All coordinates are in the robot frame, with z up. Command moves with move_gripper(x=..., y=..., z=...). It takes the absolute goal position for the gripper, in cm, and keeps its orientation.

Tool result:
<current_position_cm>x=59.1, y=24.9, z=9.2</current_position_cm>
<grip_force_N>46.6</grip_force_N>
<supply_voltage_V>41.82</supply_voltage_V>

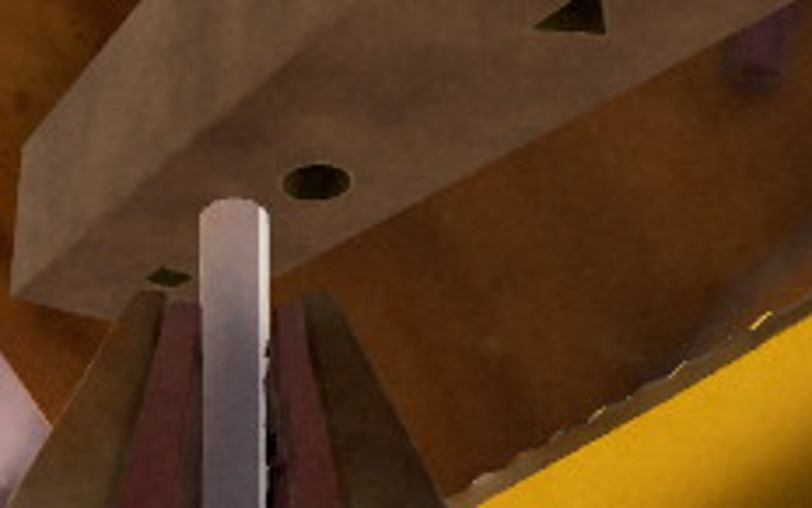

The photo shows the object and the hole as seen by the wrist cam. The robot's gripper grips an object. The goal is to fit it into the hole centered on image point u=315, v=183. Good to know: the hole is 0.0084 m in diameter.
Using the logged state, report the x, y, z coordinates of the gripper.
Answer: x=59.1, y=24.9, z=9.2
